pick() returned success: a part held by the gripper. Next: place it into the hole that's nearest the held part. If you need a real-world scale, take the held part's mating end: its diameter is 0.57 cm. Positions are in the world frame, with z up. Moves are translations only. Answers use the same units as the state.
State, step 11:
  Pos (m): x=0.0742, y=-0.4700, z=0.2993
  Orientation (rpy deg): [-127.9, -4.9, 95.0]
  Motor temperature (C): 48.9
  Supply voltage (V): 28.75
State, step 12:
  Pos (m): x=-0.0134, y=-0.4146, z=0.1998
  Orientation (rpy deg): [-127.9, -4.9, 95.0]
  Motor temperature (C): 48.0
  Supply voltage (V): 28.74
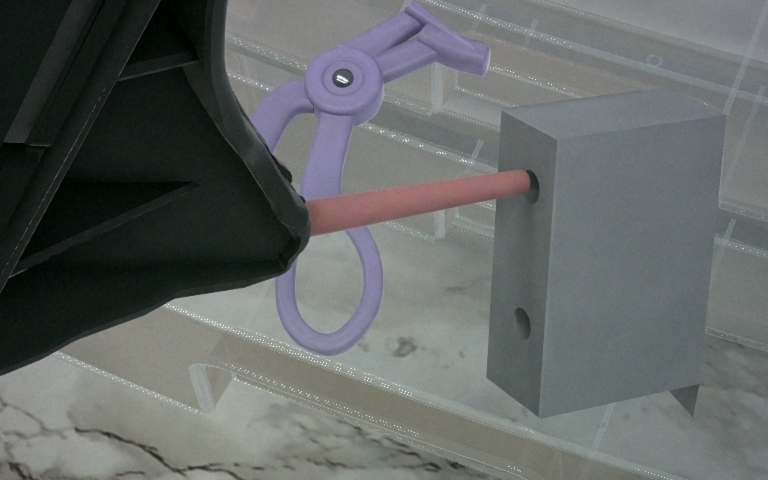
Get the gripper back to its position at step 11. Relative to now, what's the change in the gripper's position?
x=0.0876, y=-0.0554, z=0.0995
